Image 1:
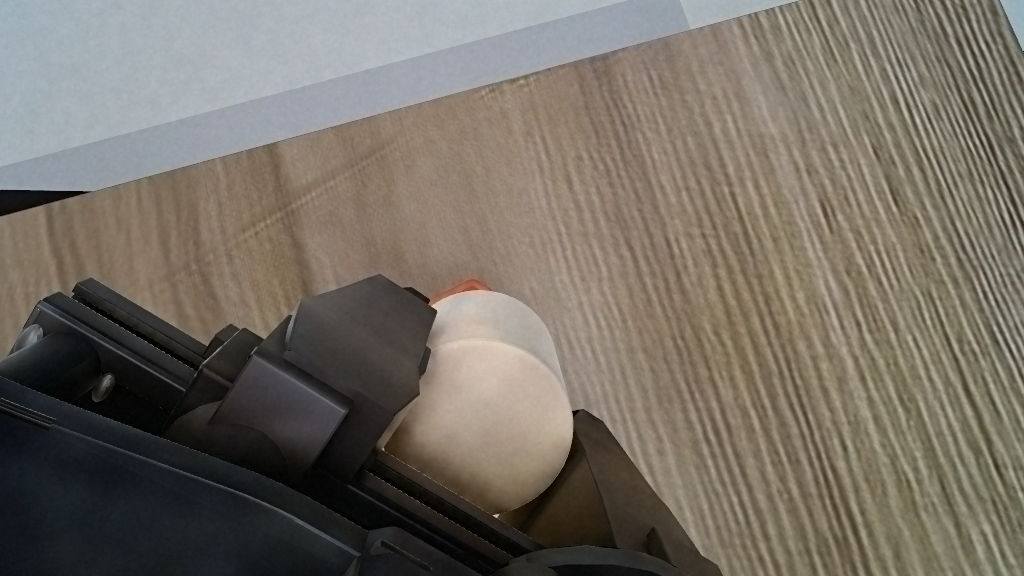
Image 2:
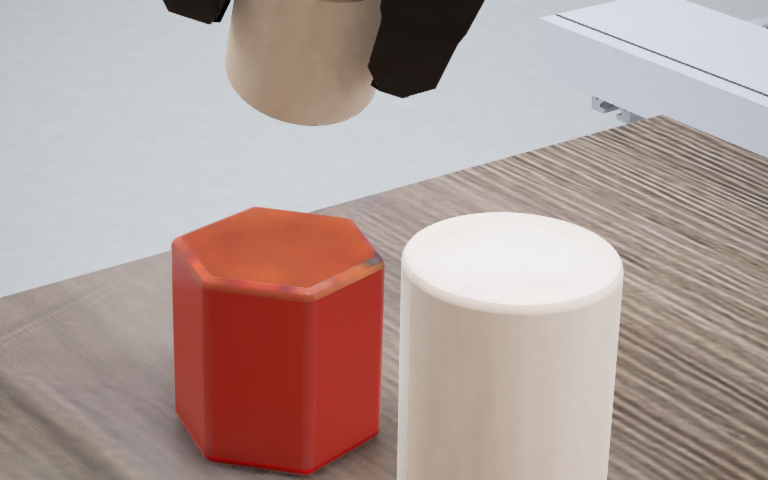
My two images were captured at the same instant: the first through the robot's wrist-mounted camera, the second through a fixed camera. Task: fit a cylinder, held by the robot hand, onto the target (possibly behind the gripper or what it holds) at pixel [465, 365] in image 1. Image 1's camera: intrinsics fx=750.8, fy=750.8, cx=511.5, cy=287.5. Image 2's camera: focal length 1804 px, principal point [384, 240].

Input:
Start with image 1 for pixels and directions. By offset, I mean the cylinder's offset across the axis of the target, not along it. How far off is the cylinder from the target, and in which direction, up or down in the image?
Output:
2.6 mm down
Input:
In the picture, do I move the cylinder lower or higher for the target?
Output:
Move it higher in the picture.
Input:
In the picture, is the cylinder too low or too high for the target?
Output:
It's too low in the picture.
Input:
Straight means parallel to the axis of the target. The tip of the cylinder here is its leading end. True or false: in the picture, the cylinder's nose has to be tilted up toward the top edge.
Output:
False
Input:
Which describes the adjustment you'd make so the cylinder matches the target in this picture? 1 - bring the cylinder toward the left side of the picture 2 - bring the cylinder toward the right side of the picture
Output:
1
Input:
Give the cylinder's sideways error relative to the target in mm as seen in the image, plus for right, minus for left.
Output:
+3.8 mm
